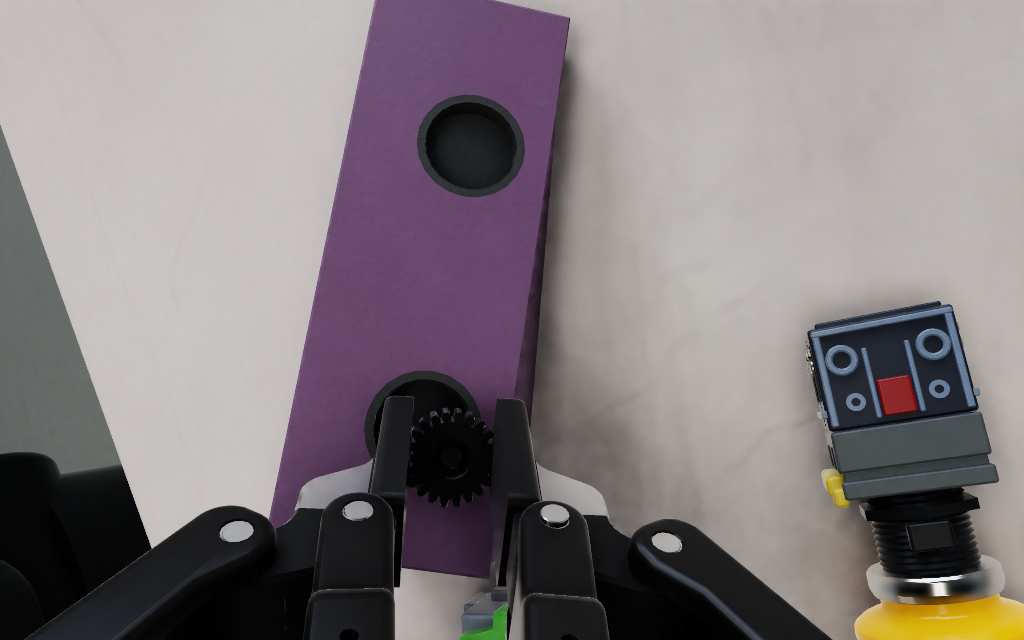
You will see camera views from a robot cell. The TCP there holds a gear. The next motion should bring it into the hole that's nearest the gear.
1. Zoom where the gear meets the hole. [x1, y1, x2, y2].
[280, 310, 530, 560]
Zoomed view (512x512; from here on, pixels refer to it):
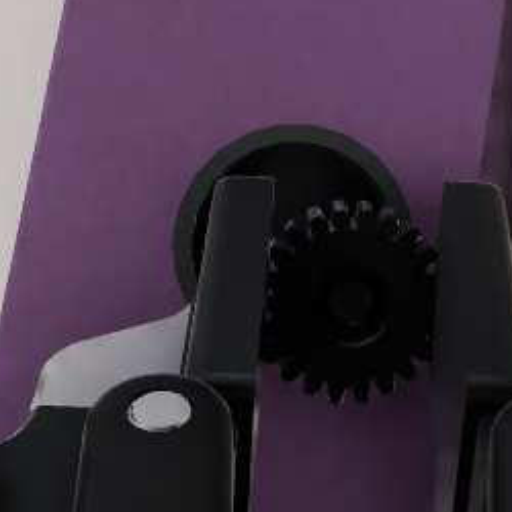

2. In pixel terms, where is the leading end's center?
[348, 292]

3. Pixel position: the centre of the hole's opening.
[294, 243]

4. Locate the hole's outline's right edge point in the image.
[396, 243]

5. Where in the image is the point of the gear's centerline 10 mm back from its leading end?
[351, 302]

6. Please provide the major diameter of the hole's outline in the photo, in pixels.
206 px

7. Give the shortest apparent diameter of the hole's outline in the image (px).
202 px

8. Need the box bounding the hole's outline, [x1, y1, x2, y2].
[192, 142, 394, 346]

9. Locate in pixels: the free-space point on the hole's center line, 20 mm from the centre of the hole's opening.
[303, 237]

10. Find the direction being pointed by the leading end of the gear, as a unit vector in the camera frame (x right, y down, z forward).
[-0.11, 0.06, 0.99]

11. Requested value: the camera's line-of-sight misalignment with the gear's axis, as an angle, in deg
7°

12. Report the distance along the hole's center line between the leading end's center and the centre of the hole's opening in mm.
Hard to tell when looking along the axis: probably 0 to 21 mm. A look from the side would settle it.

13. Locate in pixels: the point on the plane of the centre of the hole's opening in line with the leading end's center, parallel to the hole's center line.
[344, 292]

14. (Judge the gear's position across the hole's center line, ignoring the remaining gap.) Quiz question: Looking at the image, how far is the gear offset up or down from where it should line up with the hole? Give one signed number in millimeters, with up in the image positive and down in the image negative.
-5.9 mm

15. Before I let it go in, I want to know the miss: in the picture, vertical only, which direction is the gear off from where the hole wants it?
Down

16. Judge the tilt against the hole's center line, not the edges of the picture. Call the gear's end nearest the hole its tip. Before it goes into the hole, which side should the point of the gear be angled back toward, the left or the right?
It should be angled back toward the left.

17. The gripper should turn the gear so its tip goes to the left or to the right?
So the tip goes to the left.

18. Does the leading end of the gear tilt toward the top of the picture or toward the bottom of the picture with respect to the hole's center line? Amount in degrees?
Up, 7°

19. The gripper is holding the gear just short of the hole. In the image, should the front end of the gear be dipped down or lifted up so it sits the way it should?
down

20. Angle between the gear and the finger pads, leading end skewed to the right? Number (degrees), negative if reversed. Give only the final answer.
0

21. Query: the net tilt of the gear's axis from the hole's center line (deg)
7°
